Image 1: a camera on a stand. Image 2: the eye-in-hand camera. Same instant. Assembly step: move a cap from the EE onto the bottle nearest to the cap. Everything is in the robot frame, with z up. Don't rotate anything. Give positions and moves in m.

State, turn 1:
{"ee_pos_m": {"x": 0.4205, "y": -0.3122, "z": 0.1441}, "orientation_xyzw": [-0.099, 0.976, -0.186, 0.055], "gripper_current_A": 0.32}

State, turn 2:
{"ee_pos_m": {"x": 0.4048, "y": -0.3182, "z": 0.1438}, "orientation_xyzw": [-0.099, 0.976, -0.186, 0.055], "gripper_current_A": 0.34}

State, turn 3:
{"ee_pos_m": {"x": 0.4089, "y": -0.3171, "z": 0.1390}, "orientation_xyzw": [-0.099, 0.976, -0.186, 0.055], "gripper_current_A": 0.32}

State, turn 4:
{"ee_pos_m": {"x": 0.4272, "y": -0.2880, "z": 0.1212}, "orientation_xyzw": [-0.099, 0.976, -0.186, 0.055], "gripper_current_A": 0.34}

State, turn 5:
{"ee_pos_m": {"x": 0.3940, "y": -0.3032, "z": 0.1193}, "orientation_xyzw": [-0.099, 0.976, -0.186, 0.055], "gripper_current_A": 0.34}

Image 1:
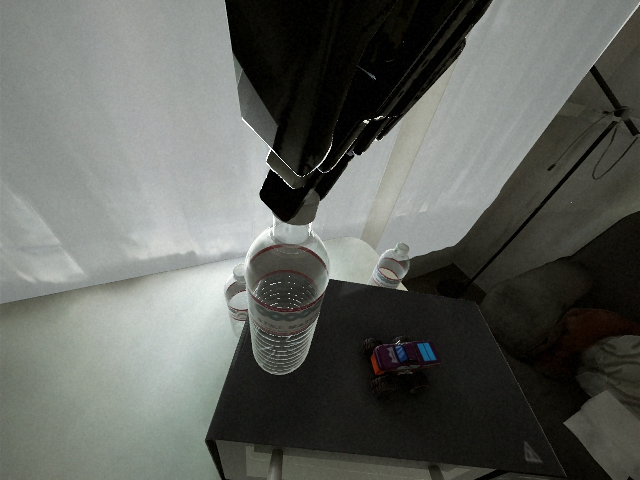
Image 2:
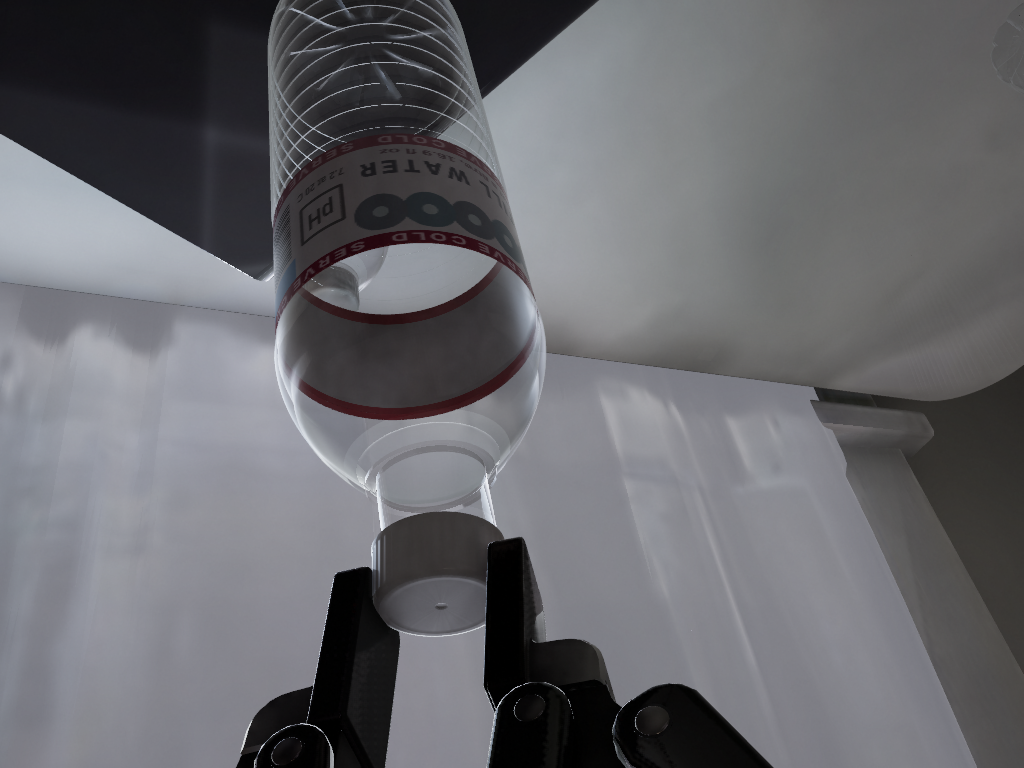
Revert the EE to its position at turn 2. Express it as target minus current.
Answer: {"x": 0.0108, "y": -0.0150, "z": 0.0245}
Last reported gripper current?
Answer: 0.34 A
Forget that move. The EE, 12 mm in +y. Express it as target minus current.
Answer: {"x": 0.0000, "y": 0.0120, "z": 0.0000}
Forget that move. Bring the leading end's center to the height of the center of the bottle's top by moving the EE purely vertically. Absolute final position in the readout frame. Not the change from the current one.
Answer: {"x": 0.3940, "y": -0.3032, "z": 0.1037}
